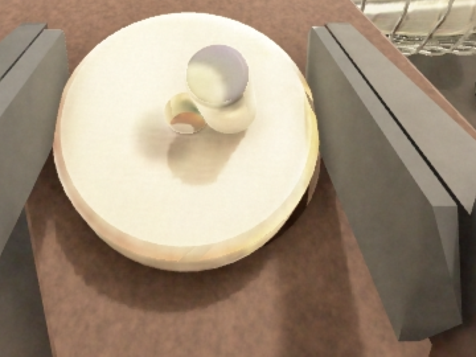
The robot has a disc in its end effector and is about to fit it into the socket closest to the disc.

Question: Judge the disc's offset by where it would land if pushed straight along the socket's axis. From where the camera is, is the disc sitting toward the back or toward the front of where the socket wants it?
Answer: front
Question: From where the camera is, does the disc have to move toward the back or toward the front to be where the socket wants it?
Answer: back
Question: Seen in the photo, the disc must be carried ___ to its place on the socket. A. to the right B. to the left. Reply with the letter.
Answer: A
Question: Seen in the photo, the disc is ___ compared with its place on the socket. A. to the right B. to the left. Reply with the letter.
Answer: B
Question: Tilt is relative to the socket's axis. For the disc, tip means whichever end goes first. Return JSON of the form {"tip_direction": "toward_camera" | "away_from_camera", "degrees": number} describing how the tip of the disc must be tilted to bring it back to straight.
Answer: {"tip_direction": "toward_camera", "degrees": 6.6}
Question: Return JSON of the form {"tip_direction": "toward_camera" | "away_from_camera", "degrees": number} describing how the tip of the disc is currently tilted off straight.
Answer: {"tip_direction": "away_from_camera", "degrees": 6.6}
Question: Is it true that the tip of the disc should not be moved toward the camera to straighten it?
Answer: No
